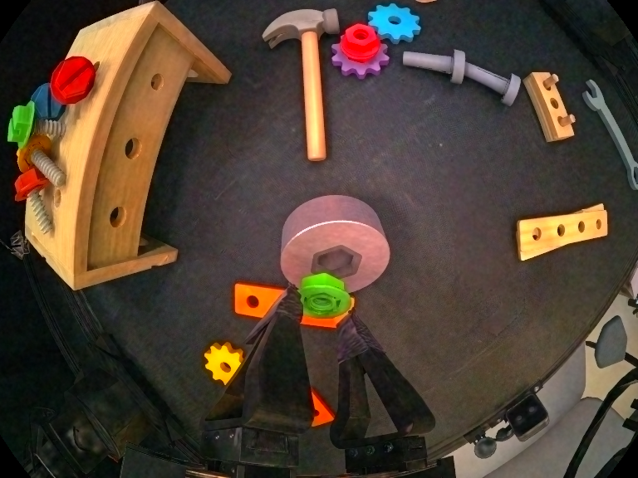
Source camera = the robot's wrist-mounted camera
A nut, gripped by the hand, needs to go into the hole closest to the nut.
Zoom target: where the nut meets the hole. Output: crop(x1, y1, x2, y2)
crop(260, 210, 390, 340)
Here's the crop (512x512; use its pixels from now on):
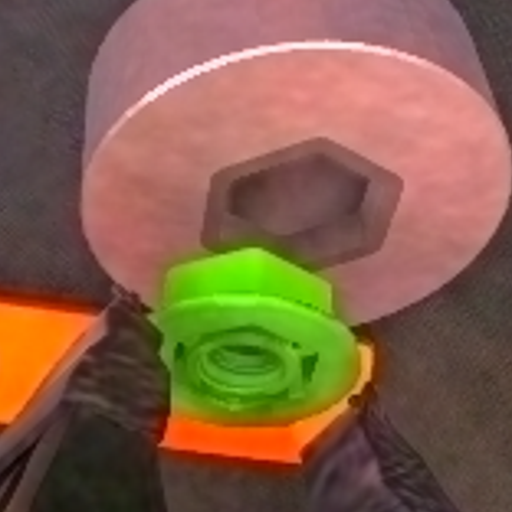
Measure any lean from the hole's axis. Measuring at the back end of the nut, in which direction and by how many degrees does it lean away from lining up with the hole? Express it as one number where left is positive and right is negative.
+5.5°
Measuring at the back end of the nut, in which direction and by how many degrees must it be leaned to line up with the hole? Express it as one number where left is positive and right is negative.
-5.5°
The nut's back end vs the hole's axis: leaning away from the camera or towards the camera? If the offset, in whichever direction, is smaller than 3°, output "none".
none
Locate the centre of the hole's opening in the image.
(300,214)
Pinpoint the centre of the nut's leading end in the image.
(244,302)
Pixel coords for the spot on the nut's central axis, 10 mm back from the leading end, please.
(242,357)
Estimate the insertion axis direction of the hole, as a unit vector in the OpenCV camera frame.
[-0.06, -0.68, 0.73]
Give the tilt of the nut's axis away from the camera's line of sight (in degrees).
53.2
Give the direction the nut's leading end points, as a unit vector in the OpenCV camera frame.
[0.04, -0.68, 0.74]
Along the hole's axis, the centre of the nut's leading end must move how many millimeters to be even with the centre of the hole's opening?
16.8 mm
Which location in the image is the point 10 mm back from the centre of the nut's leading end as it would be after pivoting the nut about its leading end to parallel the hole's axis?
(249,357)
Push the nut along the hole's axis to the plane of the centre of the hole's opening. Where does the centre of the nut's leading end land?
(237,219)
